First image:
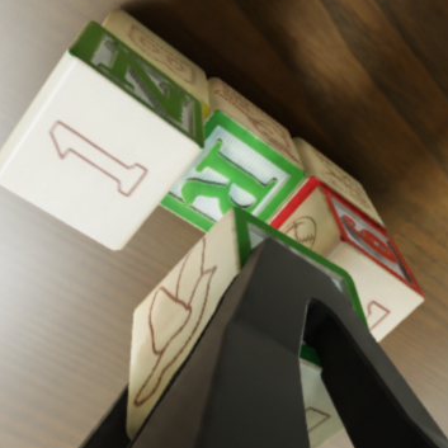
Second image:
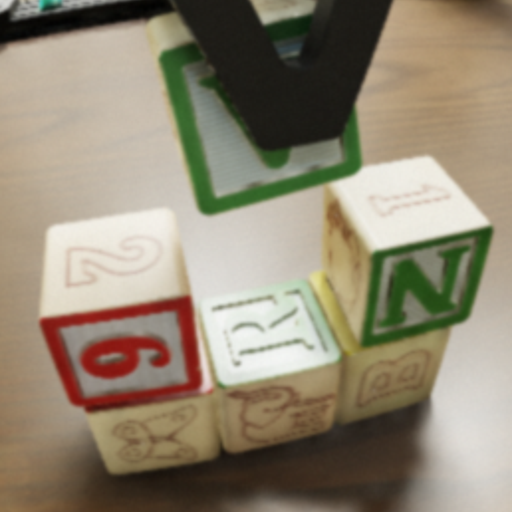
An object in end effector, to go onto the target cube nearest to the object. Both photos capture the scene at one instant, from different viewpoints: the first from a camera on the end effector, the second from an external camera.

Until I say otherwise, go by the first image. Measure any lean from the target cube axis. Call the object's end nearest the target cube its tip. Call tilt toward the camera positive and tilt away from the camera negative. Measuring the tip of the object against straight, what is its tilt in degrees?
+10°

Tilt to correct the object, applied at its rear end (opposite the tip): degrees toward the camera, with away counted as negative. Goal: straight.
10°

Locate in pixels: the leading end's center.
(244, 288)

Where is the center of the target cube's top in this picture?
(229, 186)

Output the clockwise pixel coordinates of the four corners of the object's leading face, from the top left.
(231, 200), (351, 272), (253, 356), (134, 304)

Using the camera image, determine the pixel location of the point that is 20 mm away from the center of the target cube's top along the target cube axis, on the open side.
(234, 223)

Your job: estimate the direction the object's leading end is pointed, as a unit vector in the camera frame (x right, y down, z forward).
[-0.14, -0.66, 0.74]

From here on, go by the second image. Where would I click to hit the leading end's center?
(263, 162)

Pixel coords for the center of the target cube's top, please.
(266, 327)

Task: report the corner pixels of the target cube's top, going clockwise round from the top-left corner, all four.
(194, 297), (306, 274), (346, 359), (217, 389)

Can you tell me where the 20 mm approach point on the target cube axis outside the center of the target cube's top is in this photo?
(265, 266)

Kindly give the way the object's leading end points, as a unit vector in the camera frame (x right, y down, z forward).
[0.25, 0.87, 0.42]

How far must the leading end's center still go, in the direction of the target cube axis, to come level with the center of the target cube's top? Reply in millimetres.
47 mm

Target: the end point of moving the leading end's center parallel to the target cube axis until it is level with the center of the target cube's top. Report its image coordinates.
(267, 328)

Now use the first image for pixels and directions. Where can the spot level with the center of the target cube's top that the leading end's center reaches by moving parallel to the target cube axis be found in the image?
(229, 184)
